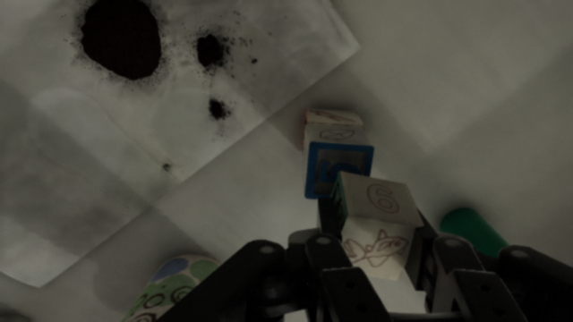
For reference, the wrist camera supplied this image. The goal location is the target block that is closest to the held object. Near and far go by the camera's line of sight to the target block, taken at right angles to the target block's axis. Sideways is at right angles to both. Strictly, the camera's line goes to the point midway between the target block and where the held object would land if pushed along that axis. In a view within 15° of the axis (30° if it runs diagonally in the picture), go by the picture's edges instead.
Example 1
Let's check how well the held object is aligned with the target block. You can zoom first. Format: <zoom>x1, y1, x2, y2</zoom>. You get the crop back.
<zoom>270, 80, 470, 280</zoom>
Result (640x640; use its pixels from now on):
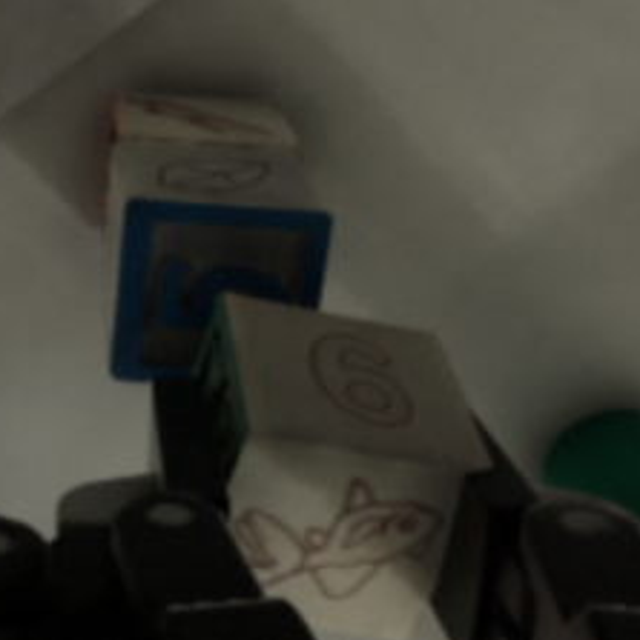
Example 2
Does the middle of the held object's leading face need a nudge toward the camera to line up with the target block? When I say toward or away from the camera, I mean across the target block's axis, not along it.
yes
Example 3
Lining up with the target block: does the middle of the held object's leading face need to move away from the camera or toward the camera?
toward
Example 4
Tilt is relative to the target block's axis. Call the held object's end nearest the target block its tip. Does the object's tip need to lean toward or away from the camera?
It needs to lean away from the camera.
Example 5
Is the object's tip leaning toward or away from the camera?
It's leaning toward the camera.
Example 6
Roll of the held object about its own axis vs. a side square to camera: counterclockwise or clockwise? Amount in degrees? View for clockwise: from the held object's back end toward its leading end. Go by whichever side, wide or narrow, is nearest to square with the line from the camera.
clockwise, 30 degrees
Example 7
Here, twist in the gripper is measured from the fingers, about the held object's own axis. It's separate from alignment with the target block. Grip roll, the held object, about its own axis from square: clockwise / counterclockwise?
clockwise
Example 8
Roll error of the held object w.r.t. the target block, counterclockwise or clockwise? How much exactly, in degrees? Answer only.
clockwise, 8 degrees
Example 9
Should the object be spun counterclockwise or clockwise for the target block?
Counterclockwise
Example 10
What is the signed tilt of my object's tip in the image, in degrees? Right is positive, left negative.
4°
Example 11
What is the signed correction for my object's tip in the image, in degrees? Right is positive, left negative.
-4°
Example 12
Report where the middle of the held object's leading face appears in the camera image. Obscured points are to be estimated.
[294, 393]
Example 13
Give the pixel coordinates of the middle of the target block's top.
[218, 299]
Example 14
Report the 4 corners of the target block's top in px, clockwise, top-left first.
[125, 198], [337, 212], [305, 394], [106, 381]
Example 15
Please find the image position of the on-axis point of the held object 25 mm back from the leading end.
[326, 518]
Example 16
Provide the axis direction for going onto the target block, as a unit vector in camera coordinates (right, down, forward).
[0.00, -0.38, 0.92]
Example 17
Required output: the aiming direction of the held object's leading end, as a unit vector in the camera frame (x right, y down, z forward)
[0.01, -0.52, 0.85]
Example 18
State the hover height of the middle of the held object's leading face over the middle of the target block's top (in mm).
10 mm
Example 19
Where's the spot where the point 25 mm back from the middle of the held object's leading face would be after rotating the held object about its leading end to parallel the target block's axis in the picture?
[331, 492]
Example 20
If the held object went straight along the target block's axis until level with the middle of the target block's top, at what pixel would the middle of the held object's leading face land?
[282, 362]
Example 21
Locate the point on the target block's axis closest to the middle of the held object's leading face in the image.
[227, 327]
